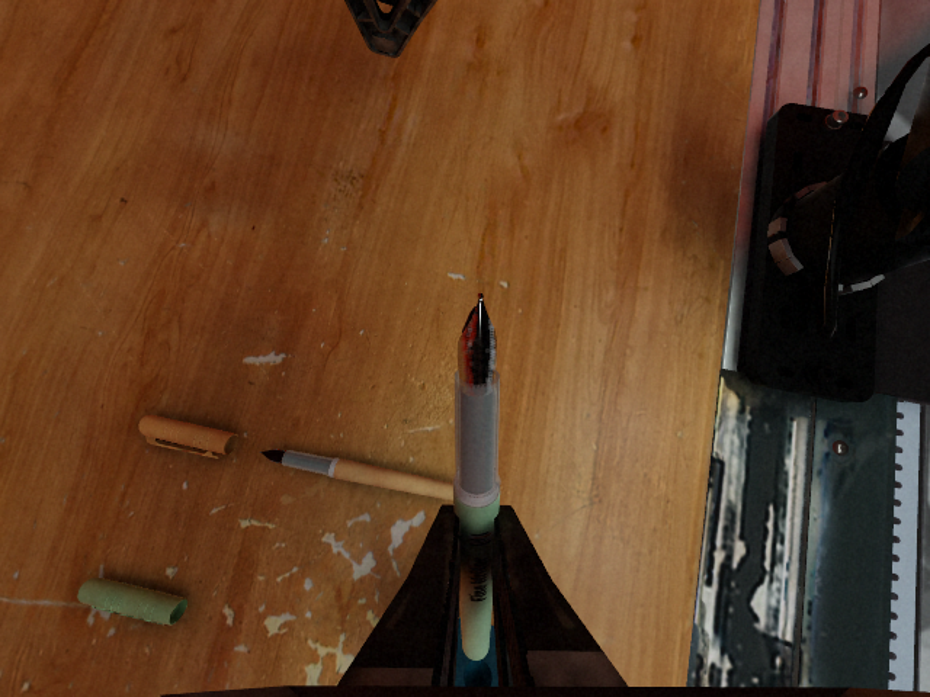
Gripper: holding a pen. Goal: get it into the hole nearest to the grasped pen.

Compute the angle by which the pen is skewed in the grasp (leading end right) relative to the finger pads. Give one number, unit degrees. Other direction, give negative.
1
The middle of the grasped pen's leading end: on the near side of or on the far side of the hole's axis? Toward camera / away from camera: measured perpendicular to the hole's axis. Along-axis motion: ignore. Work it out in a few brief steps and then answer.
Leading end at [475, 645], hole at [477, 676]
Gap along the axis ≈ 24.9 mm
Pushed straight in, it lands at [475, 683]
Its miss has a component of 6.5 px to the near side
Scale that way ≈ 3.32 px/mm
Offset = 6.5 / 3.32 = 2.0 mm
So: Near side
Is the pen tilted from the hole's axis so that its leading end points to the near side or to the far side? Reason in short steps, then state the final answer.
Leading end at [475, 645]
50 mm back along its center line: [476, 558]
If it were straight, that would be at [476, 547]
The difference has a component of 11.2 px to the near side
At about 3.24 px/mm, that's 11.2 / 3.24 = 3.5 mm
Its back end leans asin(3.5 / 50) = 4° that way, so its leading end points to the far side
So: Far side
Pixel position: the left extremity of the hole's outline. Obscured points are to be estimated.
[463, 676]
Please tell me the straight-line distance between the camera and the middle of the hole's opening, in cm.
18.5 cm
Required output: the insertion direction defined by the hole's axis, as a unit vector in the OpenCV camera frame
[0.01, 0.92, 0.40]
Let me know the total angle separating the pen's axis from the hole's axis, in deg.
4°
